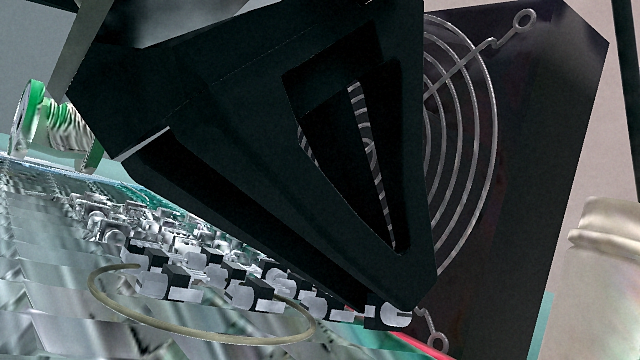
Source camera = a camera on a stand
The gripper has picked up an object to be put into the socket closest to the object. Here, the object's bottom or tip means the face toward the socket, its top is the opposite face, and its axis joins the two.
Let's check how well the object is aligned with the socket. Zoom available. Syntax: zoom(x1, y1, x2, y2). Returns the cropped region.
zoom(320, 160, 520, 360)
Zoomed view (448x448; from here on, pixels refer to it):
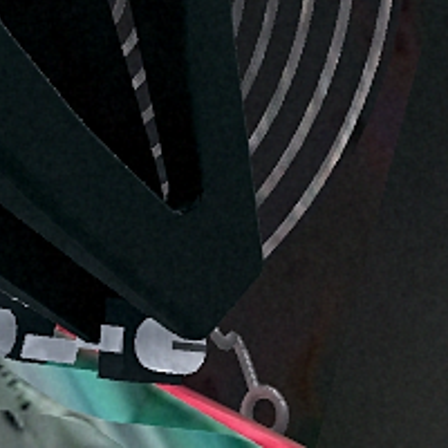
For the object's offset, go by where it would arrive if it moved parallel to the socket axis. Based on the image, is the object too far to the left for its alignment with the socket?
No
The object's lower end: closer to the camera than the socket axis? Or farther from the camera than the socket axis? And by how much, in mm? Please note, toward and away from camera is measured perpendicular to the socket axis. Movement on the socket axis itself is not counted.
farther, 2.5 mm
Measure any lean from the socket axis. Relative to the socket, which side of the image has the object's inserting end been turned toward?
Right
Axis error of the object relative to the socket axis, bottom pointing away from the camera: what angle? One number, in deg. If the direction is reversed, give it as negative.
-10
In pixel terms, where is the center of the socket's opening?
(114, 397)
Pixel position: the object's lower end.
(139, 381)
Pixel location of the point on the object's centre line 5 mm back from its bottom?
(142, 340)
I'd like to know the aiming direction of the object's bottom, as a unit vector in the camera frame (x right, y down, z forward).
[-0.10, 0.97, -0.22]
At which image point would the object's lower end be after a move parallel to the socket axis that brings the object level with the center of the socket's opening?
(134, 398)
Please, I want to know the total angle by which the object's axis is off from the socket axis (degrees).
15°
